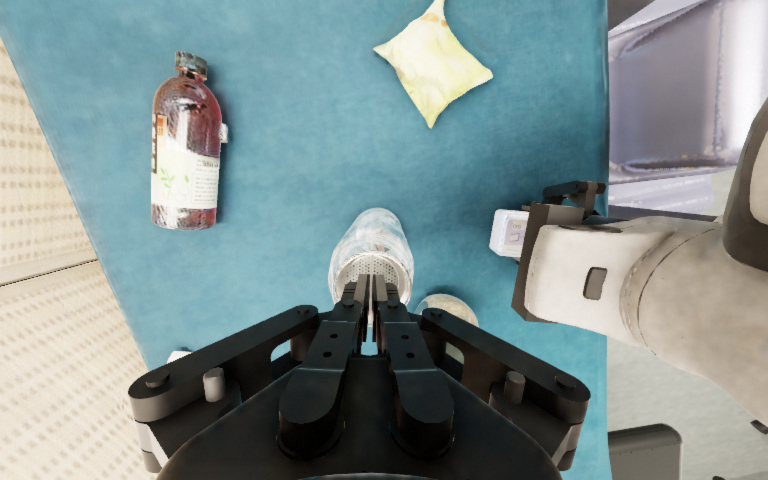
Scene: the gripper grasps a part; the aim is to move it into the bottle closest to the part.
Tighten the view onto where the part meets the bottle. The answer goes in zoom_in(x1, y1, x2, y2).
zoom_in(280, 200, 450, 370)
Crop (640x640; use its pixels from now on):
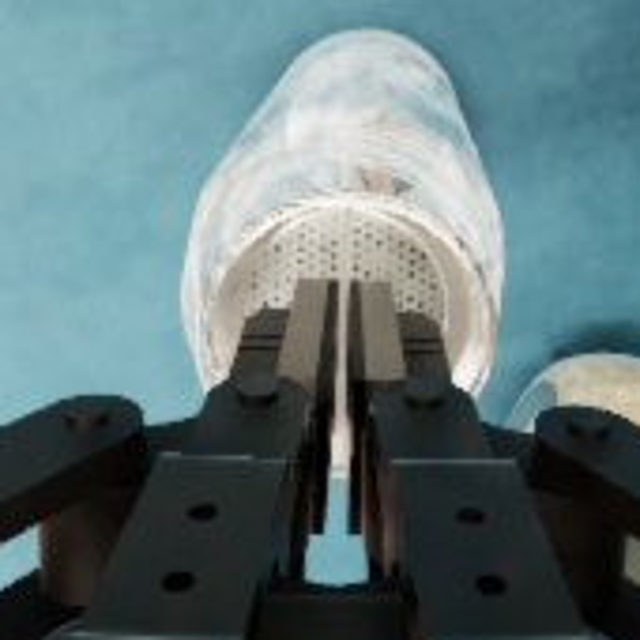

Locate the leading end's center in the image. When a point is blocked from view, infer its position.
(343, 310)

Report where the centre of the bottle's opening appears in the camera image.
(340, 305)

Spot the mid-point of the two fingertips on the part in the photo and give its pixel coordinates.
(342, 354)

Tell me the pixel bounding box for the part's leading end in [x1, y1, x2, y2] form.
[221, 192, 463, 422]

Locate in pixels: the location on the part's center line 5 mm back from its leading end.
(345, 320)

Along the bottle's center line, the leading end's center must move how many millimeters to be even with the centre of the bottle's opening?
4.5 mm

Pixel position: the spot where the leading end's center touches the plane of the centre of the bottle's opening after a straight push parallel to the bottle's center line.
(344, 301)
